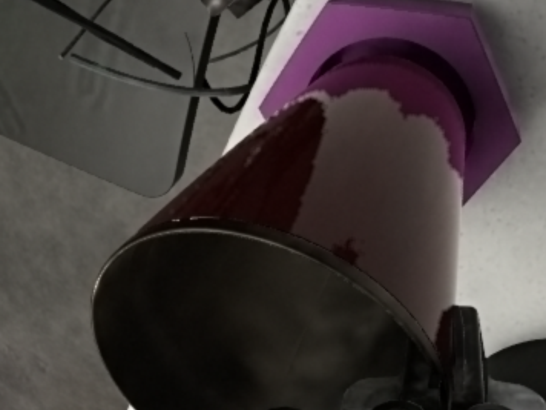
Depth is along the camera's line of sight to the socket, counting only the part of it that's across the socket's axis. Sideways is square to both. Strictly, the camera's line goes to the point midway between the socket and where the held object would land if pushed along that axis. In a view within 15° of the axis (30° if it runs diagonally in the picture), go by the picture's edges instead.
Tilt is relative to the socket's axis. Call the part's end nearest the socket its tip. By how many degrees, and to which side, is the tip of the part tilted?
3° to the right
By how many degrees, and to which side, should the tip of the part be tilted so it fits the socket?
3° to the left
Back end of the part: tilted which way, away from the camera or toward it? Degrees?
Away from the camera, 3°
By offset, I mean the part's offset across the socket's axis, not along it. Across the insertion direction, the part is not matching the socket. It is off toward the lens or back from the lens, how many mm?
Back from the lens, 3.4 mm.
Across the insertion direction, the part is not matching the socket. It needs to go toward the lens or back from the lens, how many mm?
Toward the lens, 3.4 mm.
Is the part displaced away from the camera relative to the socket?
Yes
